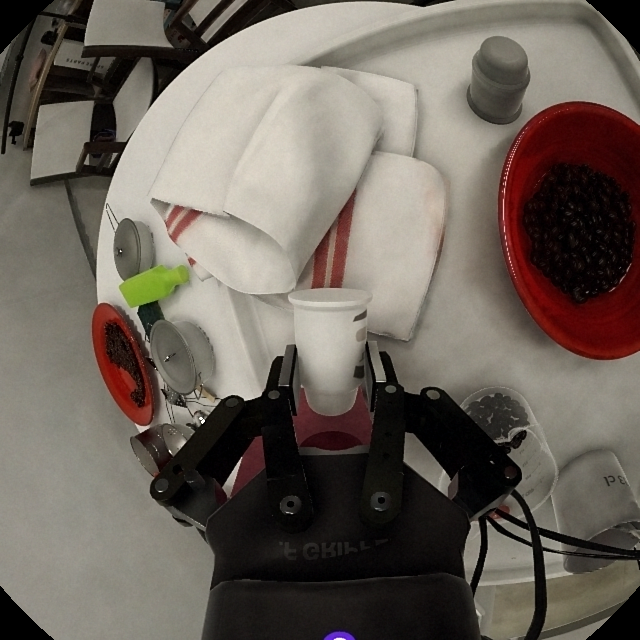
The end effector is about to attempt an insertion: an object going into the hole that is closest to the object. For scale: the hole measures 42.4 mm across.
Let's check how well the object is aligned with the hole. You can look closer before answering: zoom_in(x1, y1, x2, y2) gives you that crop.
zoom_in(190, 280, 440, 530)
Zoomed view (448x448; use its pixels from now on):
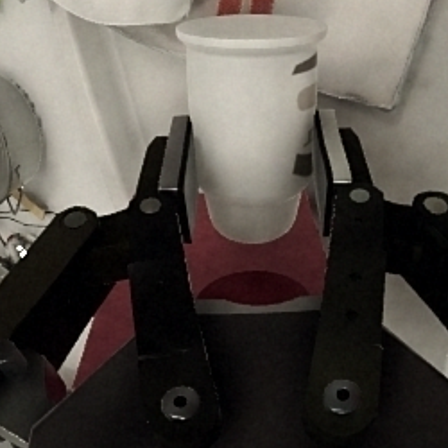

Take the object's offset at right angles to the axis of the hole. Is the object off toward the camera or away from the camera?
away from the camera

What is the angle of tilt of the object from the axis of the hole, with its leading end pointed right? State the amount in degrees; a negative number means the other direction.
-1
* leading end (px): (252,228)
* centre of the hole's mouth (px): (253,305)
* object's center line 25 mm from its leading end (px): (252,163)
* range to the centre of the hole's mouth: 18.9 cm
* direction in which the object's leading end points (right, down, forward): [0.02, 0.97, 0.25]
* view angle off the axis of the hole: 49°
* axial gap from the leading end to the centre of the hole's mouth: 26.6 mm
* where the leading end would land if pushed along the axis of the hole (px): (254,287)
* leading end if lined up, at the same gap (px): (251,244)
